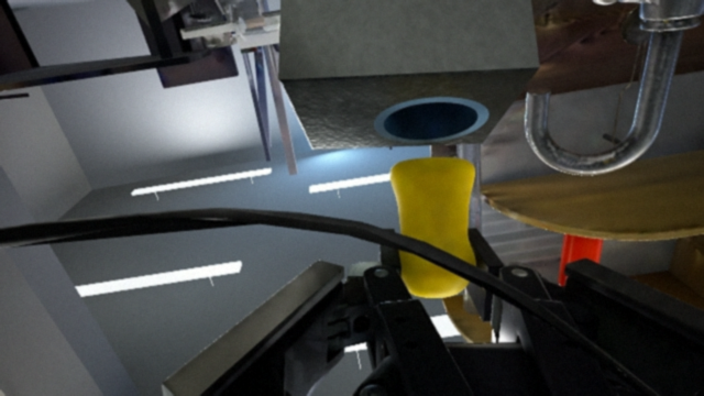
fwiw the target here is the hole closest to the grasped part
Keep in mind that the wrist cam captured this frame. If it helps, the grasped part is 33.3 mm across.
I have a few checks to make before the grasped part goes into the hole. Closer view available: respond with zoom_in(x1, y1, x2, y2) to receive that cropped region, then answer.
zoom_in(290, 70, 570, 350)
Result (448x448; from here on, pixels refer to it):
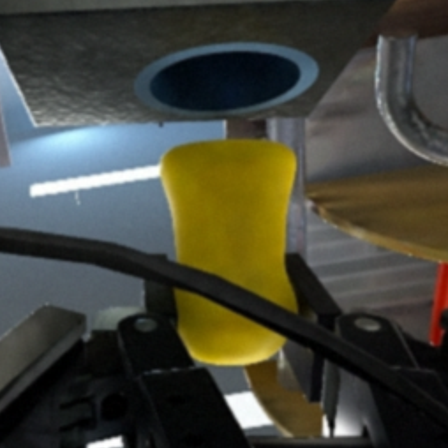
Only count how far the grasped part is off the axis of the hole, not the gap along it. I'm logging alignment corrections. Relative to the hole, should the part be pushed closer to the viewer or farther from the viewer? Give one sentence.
It should be pushed closer to the viewer.
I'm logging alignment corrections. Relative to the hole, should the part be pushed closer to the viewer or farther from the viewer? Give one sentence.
It should be pushed closer to the viewer.
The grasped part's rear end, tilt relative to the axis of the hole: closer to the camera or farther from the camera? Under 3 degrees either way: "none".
Farther
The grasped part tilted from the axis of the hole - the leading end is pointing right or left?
Right
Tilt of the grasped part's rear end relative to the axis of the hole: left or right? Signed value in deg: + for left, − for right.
2
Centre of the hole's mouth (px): [222, 84]
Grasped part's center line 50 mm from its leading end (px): [230, 355]
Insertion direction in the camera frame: [-0.01, -0.98, 0.22]
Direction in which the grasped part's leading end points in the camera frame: [0.00, -0.99, 0.12]
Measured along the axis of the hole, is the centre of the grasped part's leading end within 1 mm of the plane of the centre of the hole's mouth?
No
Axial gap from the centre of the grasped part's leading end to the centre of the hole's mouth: 11 mm
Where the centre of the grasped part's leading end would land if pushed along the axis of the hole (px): [222, 109]
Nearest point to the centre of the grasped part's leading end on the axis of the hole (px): [225, 131]
